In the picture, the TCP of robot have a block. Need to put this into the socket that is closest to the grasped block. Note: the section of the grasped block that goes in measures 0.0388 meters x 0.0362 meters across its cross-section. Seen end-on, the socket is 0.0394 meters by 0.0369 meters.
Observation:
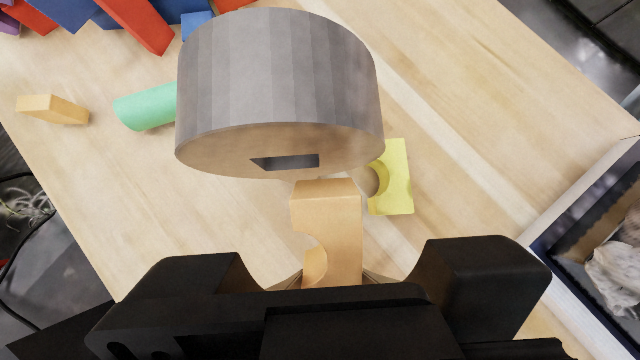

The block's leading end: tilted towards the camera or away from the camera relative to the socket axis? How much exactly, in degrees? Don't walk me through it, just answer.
towards, 27°

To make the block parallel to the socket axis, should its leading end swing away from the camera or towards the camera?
away

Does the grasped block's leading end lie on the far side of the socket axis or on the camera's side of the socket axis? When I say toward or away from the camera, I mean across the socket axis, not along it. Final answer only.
camera's side

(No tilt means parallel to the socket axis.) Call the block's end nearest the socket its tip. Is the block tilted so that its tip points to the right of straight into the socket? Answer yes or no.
no

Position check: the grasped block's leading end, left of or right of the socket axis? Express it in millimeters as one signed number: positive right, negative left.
21.0

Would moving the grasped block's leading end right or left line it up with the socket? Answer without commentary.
left

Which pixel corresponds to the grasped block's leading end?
(324, 186)

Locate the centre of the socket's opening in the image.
(288, 163)

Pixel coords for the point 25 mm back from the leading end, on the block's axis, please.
(326, 222)

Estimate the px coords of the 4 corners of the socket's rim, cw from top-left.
(248, 158), (319, 153), (319, 167), (266, 171)

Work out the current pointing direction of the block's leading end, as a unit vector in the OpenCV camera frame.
[-0.07, -0.94, -0.32]

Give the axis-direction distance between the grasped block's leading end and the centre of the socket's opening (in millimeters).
17.1 mm

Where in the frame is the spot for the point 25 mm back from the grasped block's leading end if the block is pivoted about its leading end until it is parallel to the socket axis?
(327, 228)

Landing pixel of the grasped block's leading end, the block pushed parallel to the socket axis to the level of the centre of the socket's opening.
(322, 158)

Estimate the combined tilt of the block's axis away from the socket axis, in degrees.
27°

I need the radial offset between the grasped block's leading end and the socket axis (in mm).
22.7 mm
